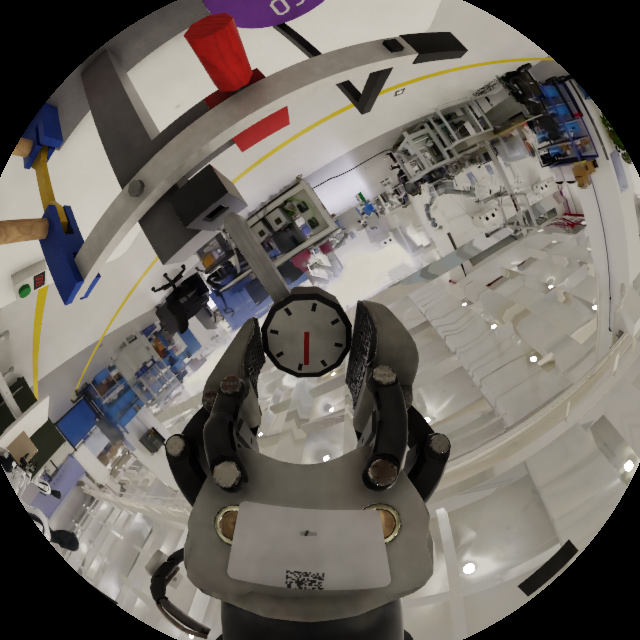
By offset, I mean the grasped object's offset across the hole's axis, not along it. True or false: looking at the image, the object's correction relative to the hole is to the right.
False
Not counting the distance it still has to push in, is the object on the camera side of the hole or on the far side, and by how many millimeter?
On the camera side, 8.8 mm.
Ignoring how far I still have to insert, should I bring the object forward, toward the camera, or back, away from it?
I should bring it back.
